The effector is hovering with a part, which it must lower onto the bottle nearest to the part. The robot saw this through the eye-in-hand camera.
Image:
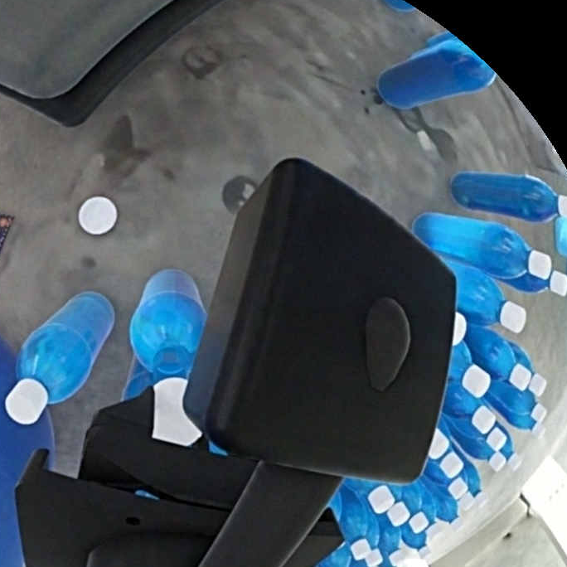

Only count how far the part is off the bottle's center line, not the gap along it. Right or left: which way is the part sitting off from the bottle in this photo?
right
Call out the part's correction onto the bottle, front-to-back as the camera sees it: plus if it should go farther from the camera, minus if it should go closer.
+5.8 mm
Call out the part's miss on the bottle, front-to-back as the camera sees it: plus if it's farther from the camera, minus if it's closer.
-5.8 mm
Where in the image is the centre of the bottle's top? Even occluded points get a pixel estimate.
(170, 375)
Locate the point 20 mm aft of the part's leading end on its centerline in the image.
(174, 422)
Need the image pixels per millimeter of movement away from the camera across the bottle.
1.3
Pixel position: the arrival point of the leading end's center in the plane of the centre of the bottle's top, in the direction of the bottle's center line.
(174, 368)
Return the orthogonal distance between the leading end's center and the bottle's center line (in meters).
0.0066 m
